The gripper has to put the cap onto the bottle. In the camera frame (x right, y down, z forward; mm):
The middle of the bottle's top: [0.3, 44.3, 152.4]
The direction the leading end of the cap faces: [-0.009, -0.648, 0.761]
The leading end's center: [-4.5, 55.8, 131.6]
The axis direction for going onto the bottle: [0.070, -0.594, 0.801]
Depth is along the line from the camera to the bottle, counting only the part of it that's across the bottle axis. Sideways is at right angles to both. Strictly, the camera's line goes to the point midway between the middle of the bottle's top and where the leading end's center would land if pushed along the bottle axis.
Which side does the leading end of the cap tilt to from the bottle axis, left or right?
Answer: Left
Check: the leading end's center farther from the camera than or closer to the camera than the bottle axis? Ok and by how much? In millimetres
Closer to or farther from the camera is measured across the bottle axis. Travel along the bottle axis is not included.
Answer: Closer, 2.9 mm
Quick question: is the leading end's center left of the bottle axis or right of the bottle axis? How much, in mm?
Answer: Left, 3.3 mm
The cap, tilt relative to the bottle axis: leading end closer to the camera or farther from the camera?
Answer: Closer
